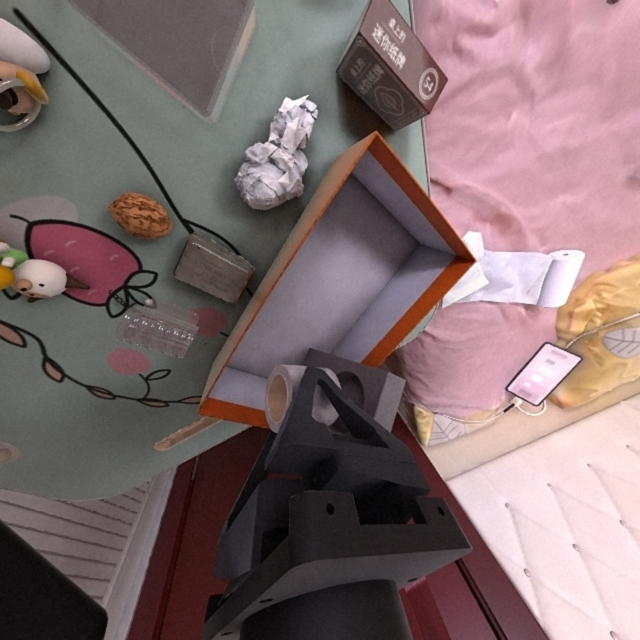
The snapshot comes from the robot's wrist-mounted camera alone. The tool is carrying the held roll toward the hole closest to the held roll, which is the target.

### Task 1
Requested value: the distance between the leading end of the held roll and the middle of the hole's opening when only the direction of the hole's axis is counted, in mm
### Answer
17
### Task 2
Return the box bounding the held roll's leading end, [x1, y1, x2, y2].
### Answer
[309, 367, 342, 426]
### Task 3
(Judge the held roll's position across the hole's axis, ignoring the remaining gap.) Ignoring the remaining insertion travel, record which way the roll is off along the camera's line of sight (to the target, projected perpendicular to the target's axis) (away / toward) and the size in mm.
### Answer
Away, 3 mm
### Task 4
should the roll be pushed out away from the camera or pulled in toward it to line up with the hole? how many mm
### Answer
pulled in toward the camera, 3 mm
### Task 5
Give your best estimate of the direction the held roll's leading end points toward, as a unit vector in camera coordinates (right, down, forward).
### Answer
[0.80, 0.19, 0.56]
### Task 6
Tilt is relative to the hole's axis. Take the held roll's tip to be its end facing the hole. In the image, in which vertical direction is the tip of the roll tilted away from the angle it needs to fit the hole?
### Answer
Up
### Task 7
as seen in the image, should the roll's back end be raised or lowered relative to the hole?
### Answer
it should be raised.
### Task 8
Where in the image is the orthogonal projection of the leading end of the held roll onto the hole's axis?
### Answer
(326,396)
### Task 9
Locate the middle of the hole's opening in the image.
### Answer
(341,400)
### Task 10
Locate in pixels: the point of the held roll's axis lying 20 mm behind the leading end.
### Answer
(303,396)
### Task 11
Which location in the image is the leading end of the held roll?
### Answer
(324,395)
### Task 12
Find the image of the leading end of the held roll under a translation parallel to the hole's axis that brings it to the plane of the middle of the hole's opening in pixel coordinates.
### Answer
(338,400)
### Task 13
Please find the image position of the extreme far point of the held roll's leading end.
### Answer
(309,391)
